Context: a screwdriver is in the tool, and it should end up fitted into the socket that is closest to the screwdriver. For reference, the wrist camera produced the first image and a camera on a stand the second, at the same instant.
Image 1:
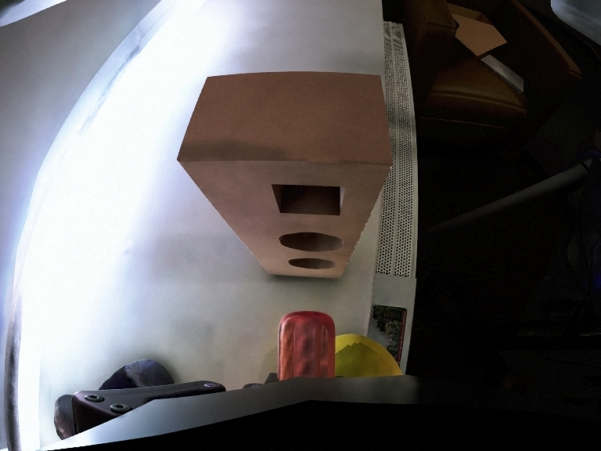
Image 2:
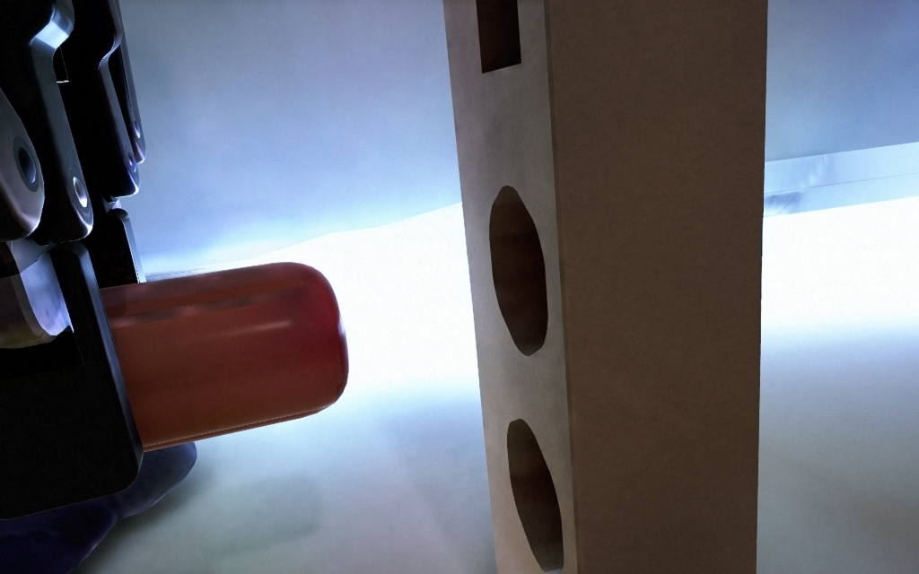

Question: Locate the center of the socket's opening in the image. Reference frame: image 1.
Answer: x=311, y=243

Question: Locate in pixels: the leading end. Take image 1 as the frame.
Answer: x=307, y=310

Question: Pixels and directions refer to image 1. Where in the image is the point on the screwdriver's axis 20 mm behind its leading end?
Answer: x=306, y=349

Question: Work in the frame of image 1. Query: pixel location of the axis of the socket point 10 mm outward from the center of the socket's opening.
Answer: x=310, y=261

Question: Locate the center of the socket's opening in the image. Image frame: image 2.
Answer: x=515, y=271

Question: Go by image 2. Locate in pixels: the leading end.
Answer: x=344, y=330

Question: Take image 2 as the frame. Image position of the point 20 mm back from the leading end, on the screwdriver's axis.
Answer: x=234, y=350

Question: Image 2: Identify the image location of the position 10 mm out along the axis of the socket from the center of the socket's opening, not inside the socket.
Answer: x=466, y=279

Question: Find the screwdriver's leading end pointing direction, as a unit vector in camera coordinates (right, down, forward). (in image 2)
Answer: [0.95, -0.17, 0.28]

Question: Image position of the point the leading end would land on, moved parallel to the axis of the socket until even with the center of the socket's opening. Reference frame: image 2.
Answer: x=517, y=301

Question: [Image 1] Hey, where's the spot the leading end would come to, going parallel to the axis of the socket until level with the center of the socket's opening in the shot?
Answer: x=311, y=246

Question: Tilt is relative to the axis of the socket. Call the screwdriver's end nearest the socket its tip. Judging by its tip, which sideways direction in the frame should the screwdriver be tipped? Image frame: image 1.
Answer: Right

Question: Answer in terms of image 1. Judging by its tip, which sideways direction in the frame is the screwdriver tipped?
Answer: Left

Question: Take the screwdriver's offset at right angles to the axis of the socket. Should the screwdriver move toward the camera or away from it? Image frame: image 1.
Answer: toward

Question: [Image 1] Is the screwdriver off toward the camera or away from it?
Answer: away

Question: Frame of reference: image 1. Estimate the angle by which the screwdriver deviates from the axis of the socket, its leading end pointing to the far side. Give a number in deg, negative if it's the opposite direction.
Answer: 0

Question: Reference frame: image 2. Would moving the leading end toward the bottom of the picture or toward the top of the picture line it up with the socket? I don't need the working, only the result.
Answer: Up

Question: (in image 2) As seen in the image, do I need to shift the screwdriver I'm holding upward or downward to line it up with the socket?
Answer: upward
